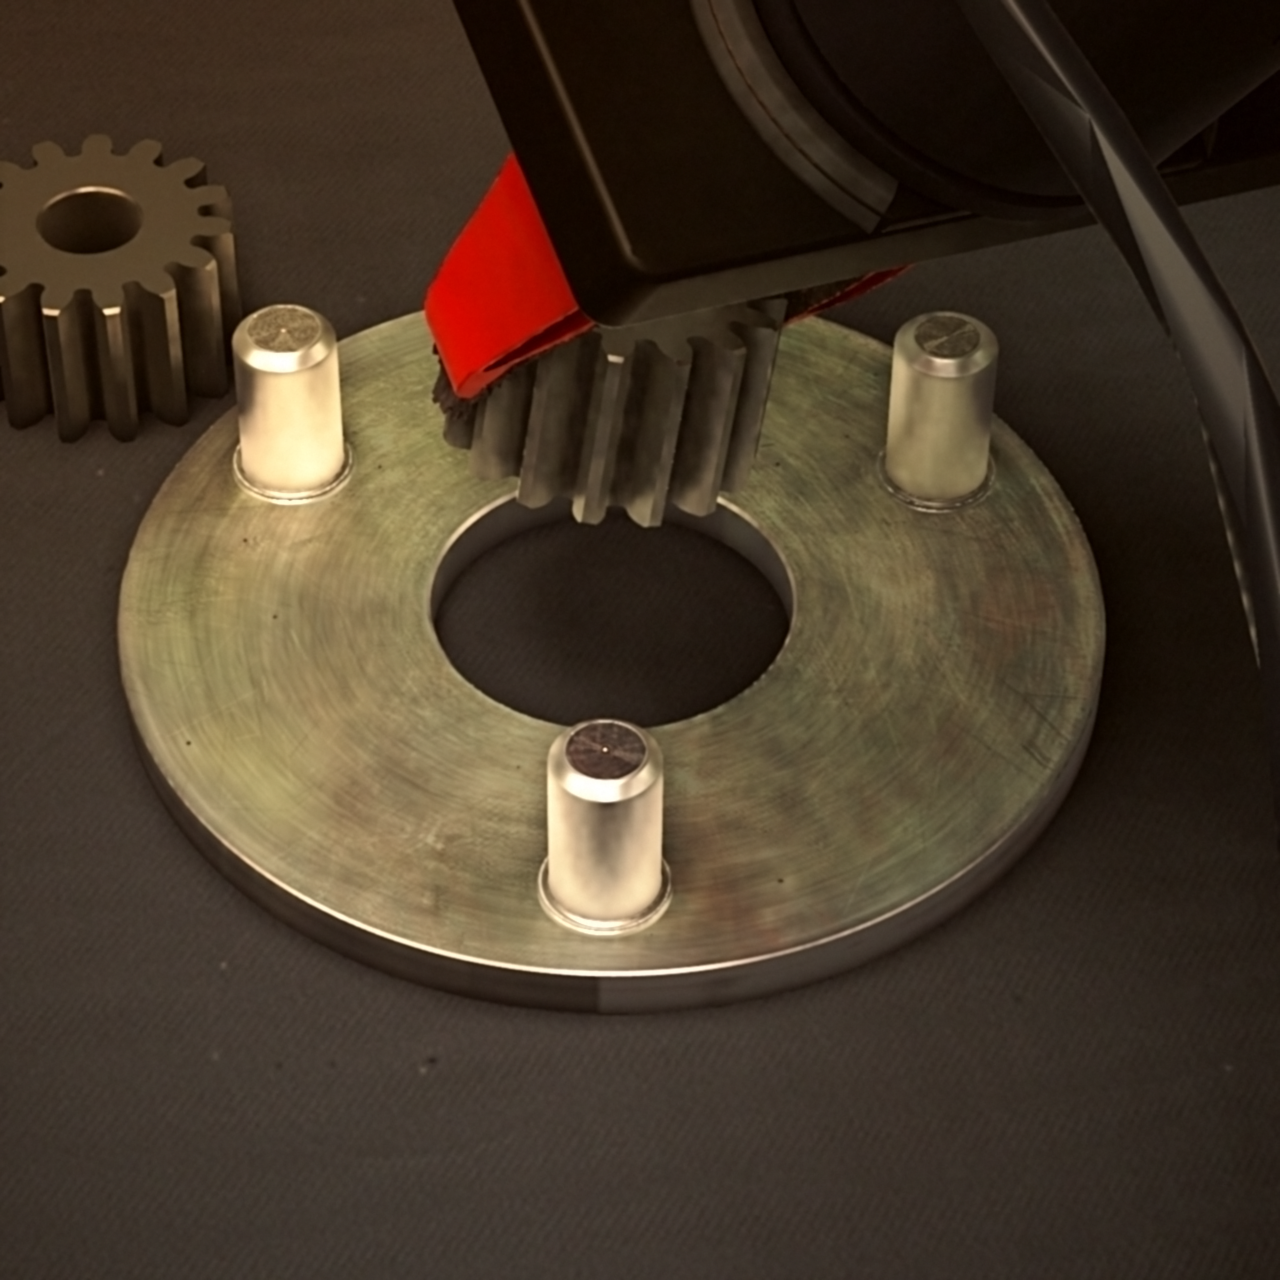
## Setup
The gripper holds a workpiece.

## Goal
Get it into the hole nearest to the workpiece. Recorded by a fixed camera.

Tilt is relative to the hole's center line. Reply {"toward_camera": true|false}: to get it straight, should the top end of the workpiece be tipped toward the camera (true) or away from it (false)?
{"toward_camera": true}

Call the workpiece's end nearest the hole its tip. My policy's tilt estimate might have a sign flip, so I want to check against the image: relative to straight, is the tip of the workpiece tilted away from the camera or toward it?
The tip is tilted toward the camera.

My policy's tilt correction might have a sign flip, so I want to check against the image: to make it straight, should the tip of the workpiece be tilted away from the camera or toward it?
The tip should be tilted away from the camera.

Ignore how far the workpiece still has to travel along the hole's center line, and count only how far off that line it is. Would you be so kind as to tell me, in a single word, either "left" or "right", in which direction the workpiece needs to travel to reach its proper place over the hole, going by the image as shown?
right

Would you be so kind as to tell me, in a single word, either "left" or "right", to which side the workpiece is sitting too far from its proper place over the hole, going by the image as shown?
left

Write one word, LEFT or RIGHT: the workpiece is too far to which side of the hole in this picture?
LEFT

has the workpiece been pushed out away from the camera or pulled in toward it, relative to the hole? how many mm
pulled in toward the camera, 2.0 mm

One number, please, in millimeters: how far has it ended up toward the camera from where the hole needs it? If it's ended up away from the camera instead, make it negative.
+2.0 mm

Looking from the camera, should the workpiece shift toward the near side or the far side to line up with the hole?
Far side

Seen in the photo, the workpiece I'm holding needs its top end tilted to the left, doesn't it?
Yes
